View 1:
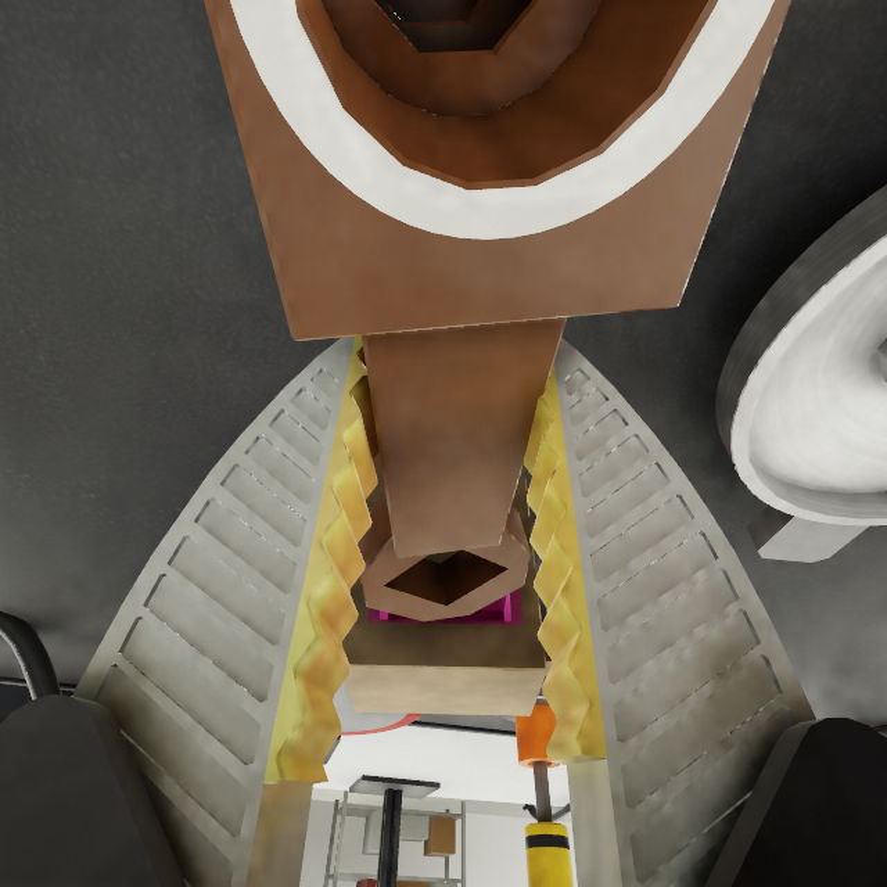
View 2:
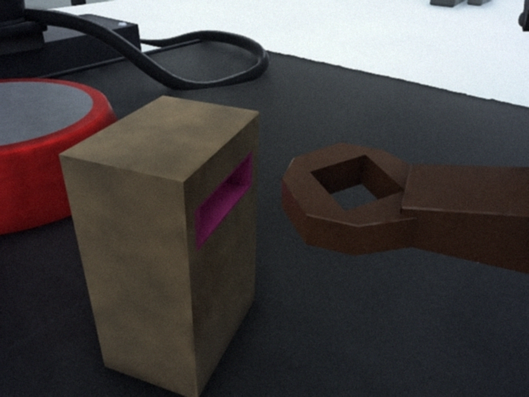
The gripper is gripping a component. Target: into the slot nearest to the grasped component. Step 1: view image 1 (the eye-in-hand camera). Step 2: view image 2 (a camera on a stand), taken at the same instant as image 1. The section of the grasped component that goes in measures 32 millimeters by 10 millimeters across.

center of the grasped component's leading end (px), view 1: (443, 597)
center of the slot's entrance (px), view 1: (445, 599)
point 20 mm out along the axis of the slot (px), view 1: (445, 558)
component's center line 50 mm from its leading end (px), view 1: (441, 442)
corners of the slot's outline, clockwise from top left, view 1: (383, 579), (508, 581), (511, 621), (379, 619)
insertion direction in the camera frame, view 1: [0.01, 0.69, 0.73]
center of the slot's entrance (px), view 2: (227, 196)
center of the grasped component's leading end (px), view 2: (287, 182)
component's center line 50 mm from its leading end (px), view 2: (487, 223)
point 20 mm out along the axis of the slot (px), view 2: (293, 211)
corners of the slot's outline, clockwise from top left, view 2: (249, 156), (248, 187), (201, 243), (199, 208)
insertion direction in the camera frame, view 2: [-0.94, -0.21, 0.29]
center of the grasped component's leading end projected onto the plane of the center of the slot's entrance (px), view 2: (227, 170)
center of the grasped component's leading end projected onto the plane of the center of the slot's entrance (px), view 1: (443, 631)

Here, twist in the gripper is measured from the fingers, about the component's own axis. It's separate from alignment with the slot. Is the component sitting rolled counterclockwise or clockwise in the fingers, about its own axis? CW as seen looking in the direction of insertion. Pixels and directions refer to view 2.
counterclockwise

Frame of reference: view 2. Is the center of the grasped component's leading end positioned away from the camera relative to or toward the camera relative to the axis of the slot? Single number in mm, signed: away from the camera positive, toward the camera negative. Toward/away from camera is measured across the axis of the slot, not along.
-4.2

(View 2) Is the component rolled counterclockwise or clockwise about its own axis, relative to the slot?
counterclockwise

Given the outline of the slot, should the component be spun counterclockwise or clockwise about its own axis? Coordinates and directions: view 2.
clockwise

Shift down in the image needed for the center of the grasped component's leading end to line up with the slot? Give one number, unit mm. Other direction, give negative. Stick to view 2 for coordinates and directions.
7.3

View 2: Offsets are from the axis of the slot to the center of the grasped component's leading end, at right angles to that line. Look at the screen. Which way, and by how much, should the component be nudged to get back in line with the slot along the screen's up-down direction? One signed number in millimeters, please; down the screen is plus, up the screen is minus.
+7.3 mm
